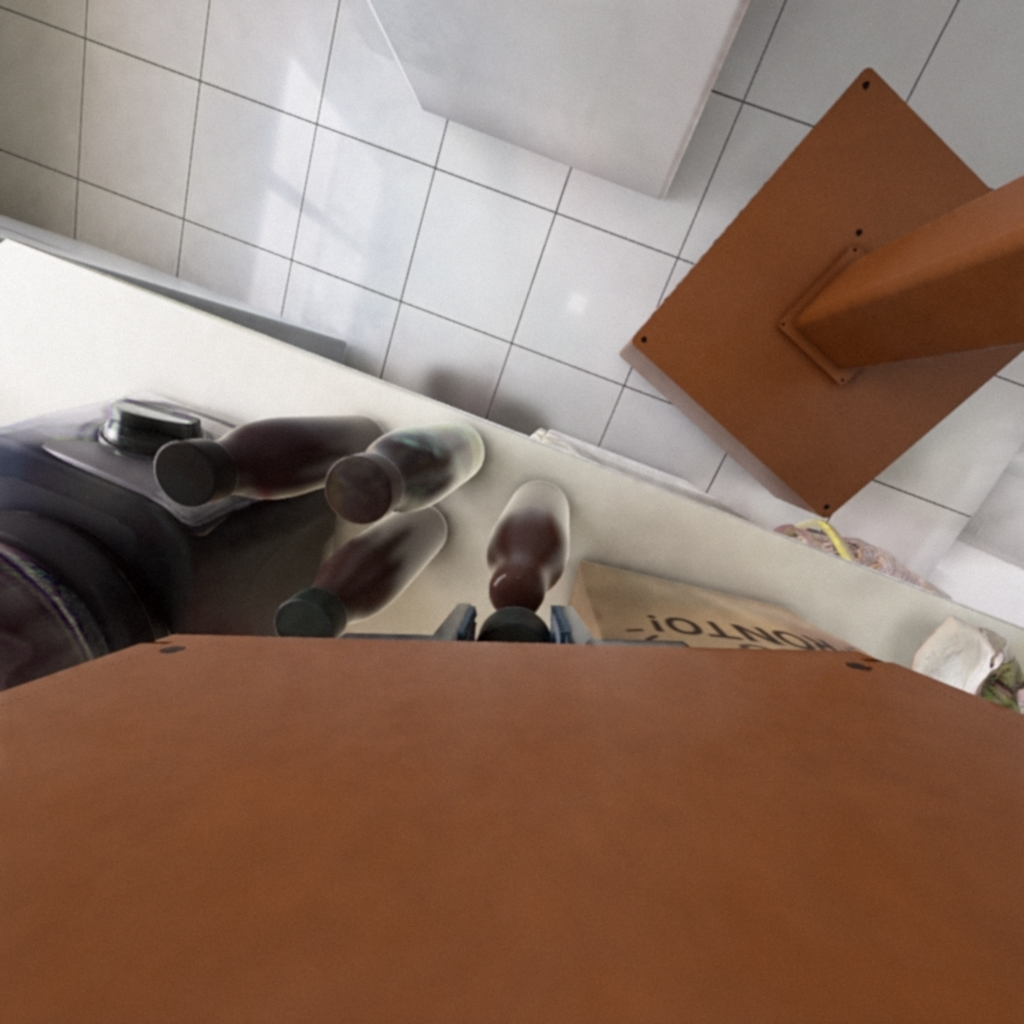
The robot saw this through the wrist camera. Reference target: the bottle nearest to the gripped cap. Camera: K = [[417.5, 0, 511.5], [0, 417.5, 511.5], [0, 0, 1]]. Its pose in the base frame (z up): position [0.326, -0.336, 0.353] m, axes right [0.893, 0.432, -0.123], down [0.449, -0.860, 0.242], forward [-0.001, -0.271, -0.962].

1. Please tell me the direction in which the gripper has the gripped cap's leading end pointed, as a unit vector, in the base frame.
[-0.01, -0.02, -1.00]
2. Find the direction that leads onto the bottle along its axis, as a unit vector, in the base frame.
[0.00, 0.00, -1.00]
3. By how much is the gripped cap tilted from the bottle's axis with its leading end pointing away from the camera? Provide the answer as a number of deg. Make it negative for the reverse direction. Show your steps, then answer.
If it were straight, the gripped cap would be seen about 32° from end-on
It's seen about 31° from end-on
Its rear end leans 32 - 31 = 1° closer to the camera, so its leading end points farther from the camera
=> +1
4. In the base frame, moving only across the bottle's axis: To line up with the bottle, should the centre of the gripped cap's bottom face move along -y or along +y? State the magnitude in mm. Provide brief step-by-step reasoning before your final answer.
Move right ≈ -4.4 mm, along [0.97, 0.24, 0.00]
Move farther from the camera ≈ -11.8 mm, along [0.24, -0.97, 0.00]
y: -4.4 × 0.24 + -11.8 × -0.97 = 10.4 mm
=> +y, 10.4 mm
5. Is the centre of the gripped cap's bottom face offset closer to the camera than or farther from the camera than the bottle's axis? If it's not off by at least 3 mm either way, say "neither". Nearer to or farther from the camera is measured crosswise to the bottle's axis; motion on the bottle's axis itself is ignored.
farther
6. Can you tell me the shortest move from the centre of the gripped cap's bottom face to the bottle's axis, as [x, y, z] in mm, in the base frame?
[-7.2, 10.4, 0.0]
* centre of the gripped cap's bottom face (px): (515, 640)
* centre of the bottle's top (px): (514, 598)
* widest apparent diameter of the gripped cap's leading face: 74 px
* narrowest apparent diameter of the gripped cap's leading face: 65 px
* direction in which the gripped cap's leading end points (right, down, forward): [0.11, -0.23, 0.97]
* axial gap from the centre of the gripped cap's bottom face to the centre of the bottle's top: 14.5 mm
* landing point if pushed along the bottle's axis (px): (518, 623)
